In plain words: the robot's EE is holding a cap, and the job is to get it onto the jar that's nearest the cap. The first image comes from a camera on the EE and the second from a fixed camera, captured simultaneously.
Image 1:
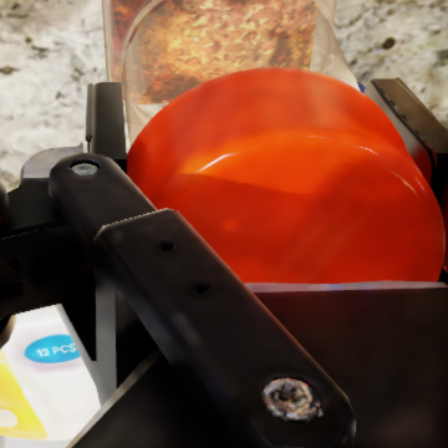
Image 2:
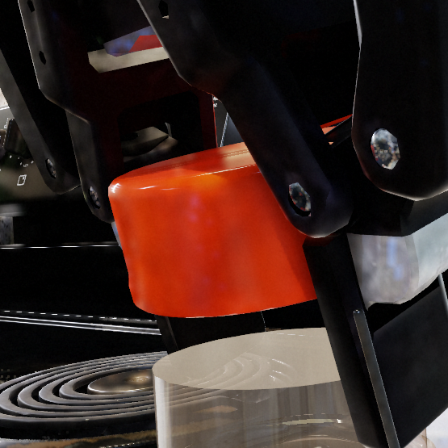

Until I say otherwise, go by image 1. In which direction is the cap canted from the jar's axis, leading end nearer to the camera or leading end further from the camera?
further
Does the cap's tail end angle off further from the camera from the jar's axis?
no
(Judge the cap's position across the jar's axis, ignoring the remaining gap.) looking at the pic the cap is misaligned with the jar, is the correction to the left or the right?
to the right
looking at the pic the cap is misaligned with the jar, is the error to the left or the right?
to the left
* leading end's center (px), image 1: (261, 194)
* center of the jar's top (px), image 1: (246, 130)
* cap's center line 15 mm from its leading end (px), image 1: (277, 245)
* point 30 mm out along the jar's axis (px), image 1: (279, 246)
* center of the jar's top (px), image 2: (290, 351)
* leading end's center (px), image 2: (287, 260)
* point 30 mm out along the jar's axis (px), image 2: (282, 196)
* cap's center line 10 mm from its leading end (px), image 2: (276, 210)
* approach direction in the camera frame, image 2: [0.05, 1.00, 0.01]
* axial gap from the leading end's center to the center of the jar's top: 17.6 mm
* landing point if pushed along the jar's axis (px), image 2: (292, 351)
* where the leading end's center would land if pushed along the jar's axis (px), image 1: (243, 130)
